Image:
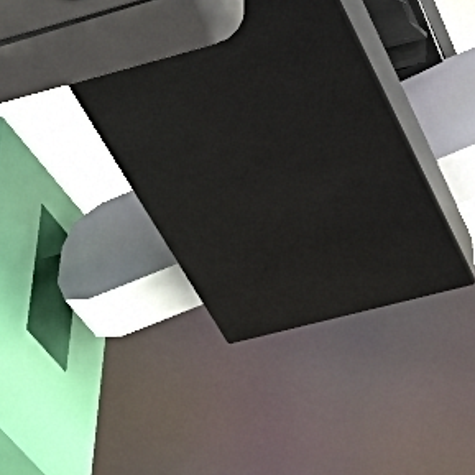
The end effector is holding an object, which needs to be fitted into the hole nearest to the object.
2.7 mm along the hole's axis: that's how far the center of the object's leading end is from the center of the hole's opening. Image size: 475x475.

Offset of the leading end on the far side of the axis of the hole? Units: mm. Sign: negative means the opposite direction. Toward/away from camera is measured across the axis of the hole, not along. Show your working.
Leading end at (75, 283), hole at (53, 287)
Gap along the axis ≈ 2.7 mm
Pushed straight in, it lands at (55, 288)
Its miss has a component of 1.7 px further from the camera
Scale that way ≈ 3.78 px/mm
Offset = 1.7 / 3.78 = 0.4 mm
Answer: 0.4

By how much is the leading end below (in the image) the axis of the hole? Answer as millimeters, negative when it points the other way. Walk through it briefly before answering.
Leading end at (75, 283), hole at (53, 287)
Gap along the axis ≈ 2.7 mm
Pushed straight in, it lands at (55, 288)
Its miss has a component of 1.3 px toward the bottom of the picture
Scale that way ≈ 8.53 px/mm
Offset = 1.3 / 8.53 = 0.2 mm
Answer: 0.2

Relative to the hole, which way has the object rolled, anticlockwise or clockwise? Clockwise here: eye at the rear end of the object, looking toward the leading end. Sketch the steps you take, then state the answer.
Across its leading end, its midline runs from (59, 264) to (91, 301)
Matched to the hole, that would run from (59, 267) to (91, 298)
So it's rolled about 7° clockwise
Answer: Clockwise

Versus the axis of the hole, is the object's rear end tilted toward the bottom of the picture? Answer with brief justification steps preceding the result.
Leading end at (75, 283)
50 mm back along its center line: (456, 128)
If it were straight, that would be at (472, 177)
The difference has a component of 51.1 px toward the top of the picture
At about 9.15 px/mm, that's 51.1 / 9.15 = 5.6 mm
Its rear end leans asin(5.6 / 50) = 6° that way, so its leading end points toward the bottom of the picture
Answer: No

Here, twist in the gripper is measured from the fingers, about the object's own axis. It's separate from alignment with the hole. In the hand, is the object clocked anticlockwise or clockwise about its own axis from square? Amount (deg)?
Clockwise, 6 degrees
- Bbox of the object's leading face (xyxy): [54, 226, 95, 341]
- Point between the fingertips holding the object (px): (342, 192)
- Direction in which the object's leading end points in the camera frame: [-0.85, 0.31, 0.42]
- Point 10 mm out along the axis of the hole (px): (128, 267)
